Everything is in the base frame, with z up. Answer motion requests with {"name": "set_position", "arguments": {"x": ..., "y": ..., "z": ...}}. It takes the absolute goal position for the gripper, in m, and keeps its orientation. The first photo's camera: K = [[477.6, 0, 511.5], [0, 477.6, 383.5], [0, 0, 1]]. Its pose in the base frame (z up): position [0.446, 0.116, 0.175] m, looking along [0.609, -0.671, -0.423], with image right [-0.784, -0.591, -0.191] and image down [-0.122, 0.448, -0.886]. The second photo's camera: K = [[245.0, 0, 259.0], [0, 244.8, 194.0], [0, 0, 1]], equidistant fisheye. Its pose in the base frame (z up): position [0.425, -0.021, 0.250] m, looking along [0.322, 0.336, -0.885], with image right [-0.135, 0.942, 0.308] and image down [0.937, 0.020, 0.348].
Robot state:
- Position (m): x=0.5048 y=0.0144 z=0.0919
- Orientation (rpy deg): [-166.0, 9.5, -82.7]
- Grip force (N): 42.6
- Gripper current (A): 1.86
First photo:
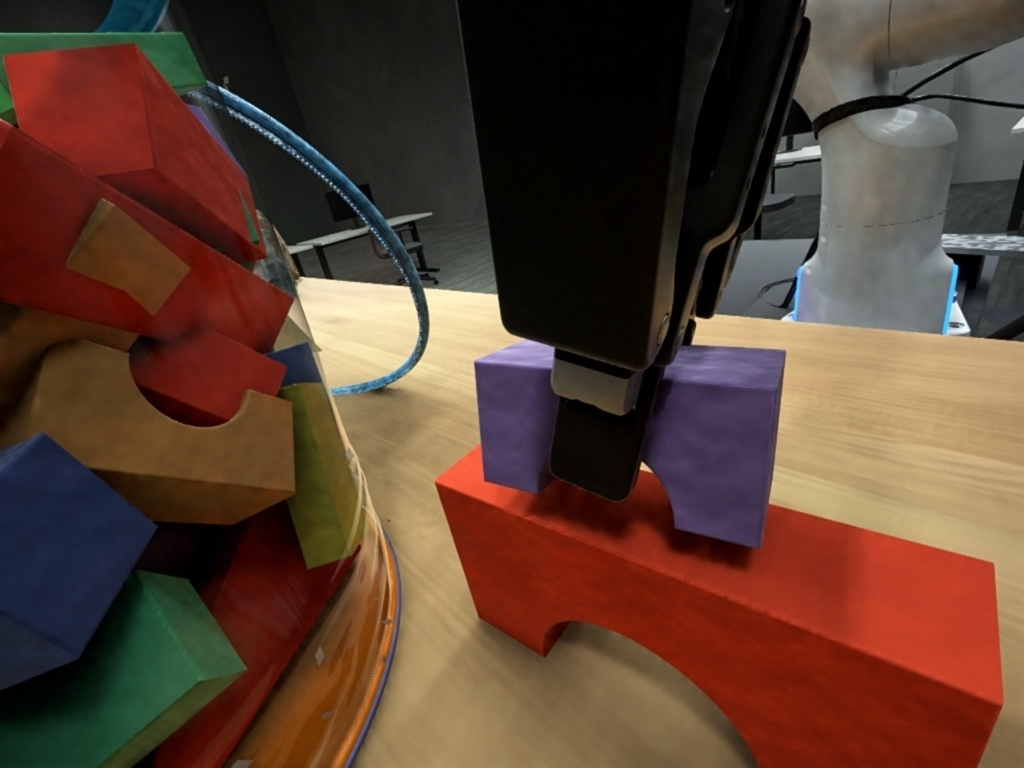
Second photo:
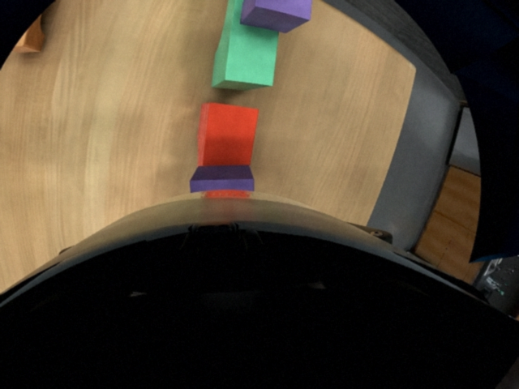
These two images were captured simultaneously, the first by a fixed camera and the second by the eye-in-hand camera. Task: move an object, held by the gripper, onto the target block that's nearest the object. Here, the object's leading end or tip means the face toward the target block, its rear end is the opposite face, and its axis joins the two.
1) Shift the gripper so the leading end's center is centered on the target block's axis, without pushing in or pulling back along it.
{"name": "set_position", "arguments": {"x": 0.4995, "y": 0.0136, "z": 0.0919}}
